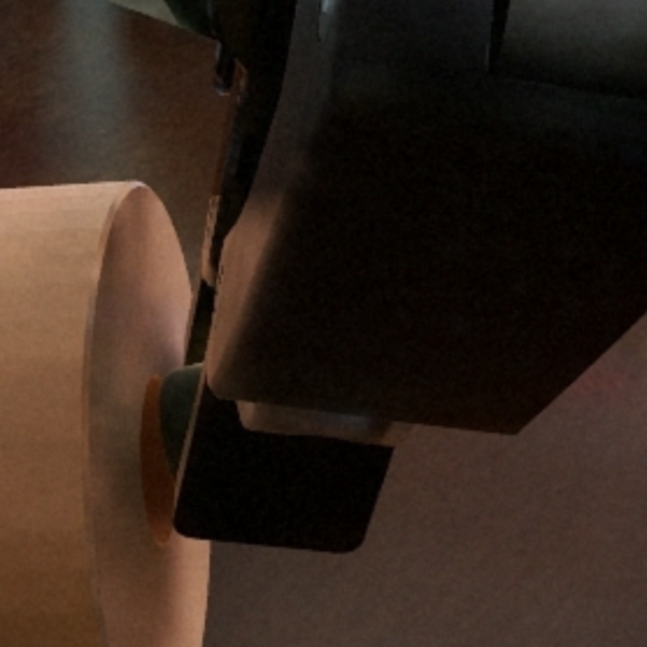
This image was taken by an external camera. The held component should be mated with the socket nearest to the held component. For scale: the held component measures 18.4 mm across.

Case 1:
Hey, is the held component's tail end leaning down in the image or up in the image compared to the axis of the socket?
up
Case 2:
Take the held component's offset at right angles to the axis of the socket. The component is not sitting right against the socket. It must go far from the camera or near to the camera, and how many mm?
Near to the camera, by 3.0 mm.
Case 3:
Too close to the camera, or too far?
Too far.
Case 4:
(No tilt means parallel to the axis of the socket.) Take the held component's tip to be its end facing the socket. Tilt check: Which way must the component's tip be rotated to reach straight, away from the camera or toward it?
The tip must be rotated 4° toward the camera.
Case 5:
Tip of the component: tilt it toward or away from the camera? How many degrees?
Toward, 4°
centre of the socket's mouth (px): (159,460)
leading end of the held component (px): (182,447)
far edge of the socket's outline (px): (177,459)
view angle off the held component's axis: 74°
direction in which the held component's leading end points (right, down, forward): [-0.96, 0.23, 0.17]
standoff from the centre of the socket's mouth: 2.2 mm
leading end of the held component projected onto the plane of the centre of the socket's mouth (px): (164,447)
